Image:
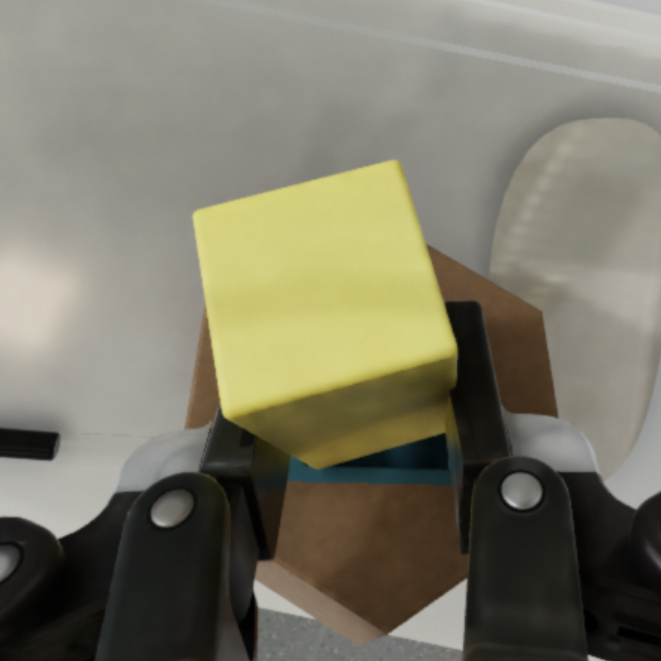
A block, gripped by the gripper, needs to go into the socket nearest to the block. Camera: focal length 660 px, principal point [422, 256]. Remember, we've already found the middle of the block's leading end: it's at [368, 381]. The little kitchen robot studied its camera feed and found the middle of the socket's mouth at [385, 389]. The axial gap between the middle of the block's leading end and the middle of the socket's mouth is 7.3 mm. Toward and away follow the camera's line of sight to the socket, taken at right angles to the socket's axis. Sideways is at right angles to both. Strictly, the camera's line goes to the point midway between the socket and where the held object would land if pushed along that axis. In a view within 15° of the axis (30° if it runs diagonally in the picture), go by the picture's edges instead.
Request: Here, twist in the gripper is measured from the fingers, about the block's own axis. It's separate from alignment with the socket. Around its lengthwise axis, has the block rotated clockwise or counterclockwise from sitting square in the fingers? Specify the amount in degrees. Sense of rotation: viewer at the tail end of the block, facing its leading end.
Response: Counterclockwise, 13°
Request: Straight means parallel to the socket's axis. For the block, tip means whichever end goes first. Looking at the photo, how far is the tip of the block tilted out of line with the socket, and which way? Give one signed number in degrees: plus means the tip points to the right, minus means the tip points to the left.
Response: 11°
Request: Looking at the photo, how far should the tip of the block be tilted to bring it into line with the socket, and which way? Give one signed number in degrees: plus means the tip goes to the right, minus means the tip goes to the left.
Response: -11°
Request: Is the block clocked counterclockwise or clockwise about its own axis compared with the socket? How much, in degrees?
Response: Counterclockwise, 14°
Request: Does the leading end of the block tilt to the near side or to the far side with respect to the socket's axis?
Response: Far side
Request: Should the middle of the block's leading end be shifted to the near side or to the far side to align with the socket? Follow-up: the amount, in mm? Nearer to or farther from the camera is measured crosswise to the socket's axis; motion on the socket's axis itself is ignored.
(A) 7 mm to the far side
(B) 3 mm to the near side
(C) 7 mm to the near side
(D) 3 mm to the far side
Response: D
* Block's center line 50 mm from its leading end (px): [330, 302]
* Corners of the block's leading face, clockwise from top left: [287, 335], [417, 300], [455, 430], [315, 471]
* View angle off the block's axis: 14°
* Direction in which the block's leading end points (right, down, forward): [0.04, 0.40, 0.92]
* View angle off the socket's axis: 24°
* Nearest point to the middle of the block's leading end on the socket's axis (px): [392, 376]
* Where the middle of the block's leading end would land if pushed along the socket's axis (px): [363, 394]
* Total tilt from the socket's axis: 19°
